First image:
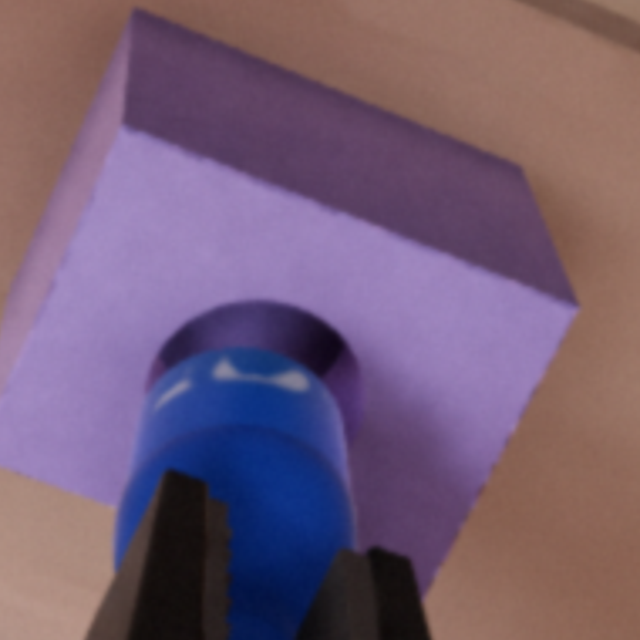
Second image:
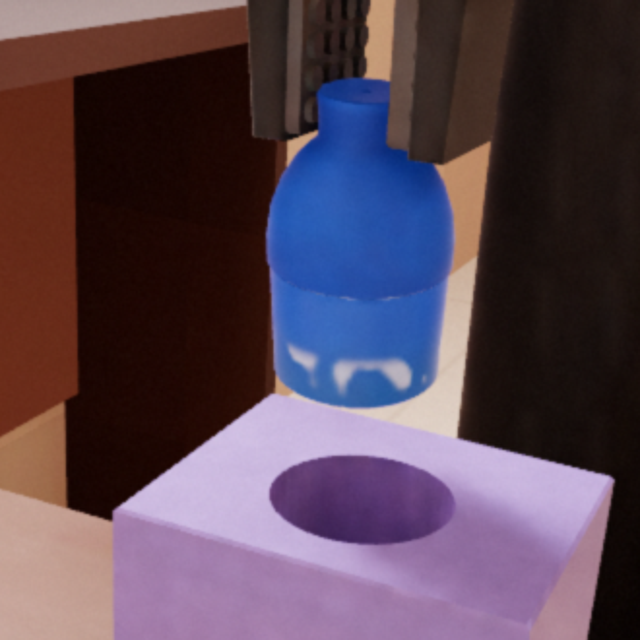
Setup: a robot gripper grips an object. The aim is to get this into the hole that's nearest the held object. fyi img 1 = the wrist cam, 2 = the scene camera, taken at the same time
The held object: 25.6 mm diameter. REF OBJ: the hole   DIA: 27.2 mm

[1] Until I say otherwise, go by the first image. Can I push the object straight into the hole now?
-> Not yet. Swing the object's back end 3° right and 5° to the near side, pivoting on its leading end. Move the object 2.0 mm right and 5.4 mm to the far side. Then push it straight in.
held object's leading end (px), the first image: (239, 432)
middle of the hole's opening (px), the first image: (255, 401)
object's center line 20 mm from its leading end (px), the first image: (235, 540)
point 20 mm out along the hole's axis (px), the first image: (259, 483)
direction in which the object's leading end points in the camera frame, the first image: [-0.02, -0.42, 0.91]
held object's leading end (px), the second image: (356, 371)
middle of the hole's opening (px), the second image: (362, 496)
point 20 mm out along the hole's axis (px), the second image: (373, 370)
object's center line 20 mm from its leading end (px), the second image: (361, 242)
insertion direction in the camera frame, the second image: [-0.09, 0.92, 0.39]
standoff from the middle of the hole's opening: 17.6 mm
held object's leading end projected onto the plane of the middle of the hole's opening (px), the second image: (348, 479)
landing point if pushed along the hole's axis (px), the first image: (237, 362)
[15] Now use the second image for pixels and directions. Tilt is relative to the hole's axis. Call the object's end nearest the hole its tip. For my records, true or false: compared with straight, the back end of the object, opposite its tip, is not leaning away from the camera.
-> True
